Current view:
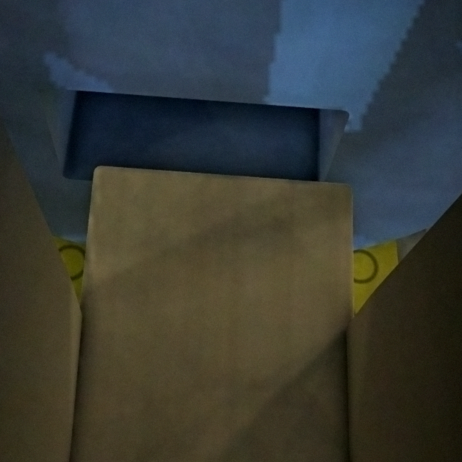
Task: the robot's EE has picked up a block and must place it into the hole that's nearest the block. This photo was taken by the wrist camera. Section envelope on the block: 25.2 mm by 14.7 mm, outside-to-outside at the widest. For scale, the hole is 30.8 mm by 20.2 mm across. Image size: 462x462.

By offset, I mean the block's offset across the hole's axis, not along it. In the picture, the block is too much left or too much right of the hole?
Too much right

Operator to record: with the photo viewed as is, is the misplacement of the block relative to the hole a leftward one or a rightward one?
Rightward

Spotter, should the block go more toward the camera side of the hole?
No

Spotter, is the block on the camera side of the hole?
Yes

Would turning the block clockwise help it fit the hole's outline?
No.

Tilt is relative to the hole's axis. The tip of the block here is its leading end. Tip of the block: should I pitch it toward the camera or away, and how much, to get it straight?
Away, 5°
